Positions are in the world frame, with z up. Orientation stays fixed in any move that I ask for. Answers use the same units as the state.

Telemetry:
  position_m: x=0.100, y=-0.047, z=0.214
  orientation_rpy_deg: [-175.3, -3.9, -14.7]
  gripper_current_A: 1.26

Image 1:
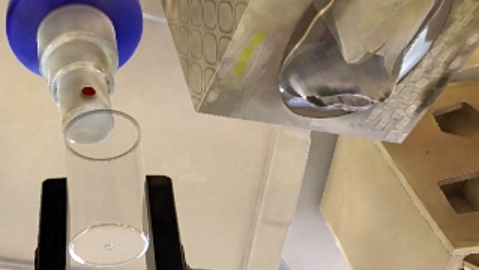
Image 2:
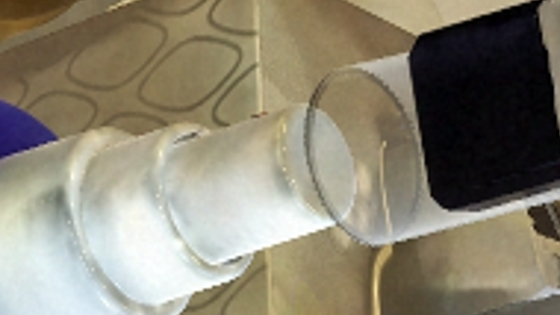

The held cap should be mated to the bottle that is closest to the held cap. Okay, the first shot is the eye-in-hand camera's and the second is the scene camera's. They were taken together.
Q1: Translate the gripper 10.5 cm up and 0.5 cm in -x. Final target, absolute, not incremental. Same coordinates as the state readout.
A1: x=0.095, y=-0.047, z=0.319
